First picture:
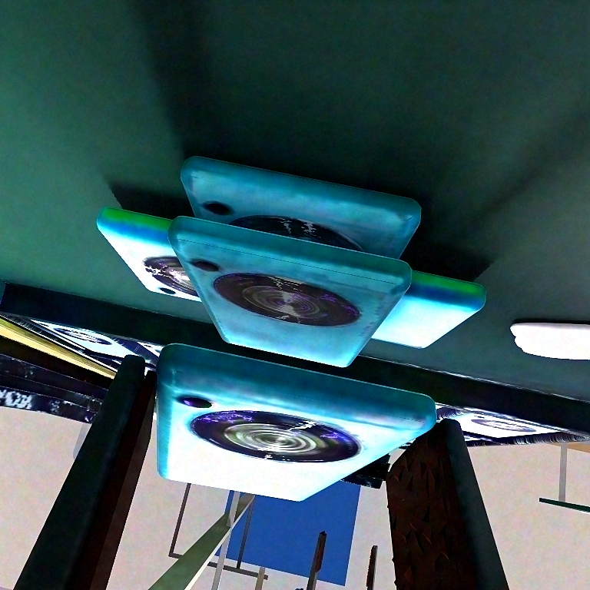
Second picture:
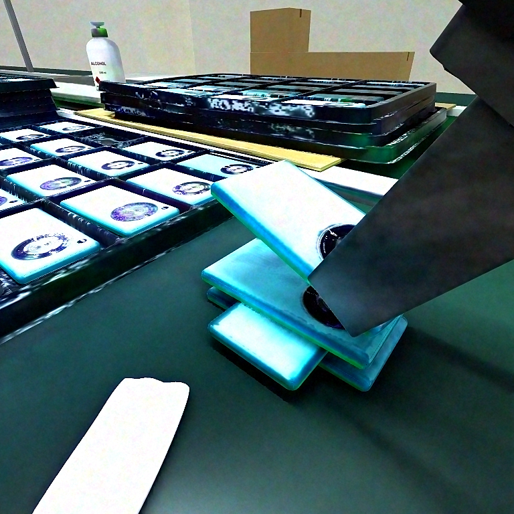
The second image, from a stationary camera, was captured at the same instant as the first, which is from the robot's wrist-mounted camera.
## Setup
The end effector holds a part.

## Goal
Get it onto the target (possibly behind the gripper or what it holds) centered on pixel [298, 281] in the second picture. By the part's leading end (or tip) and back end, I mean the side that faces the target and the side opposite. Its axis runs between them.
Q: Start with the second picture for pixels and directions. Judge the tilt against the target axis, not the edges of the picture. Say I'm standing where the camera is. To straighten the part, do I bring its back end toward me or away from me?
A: Away
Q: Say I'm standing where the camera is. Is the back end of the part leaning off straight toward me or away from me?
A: Toward
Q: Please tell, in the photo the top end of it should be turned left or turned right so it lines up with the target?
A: left
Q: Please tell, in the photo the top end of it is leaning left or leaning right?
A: right
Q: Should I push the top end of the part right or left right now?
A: Left
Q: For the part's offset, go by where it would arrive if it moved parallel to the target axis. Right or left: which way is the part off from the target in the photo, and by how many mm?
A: Right, 6.4 mm
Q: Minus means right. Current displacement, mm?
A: -6.4 mm
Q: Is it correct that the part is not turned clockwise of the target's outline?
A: No
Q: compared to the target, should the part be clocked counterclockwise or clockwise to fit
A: counterclockwise
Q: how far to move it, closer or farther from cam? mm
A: farther, 4.2 mm
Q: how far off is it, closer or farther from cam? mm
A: closer, 4.2 mm
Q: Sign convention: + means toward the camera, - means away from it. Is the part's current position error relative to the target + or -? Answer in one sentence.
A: The error is +.
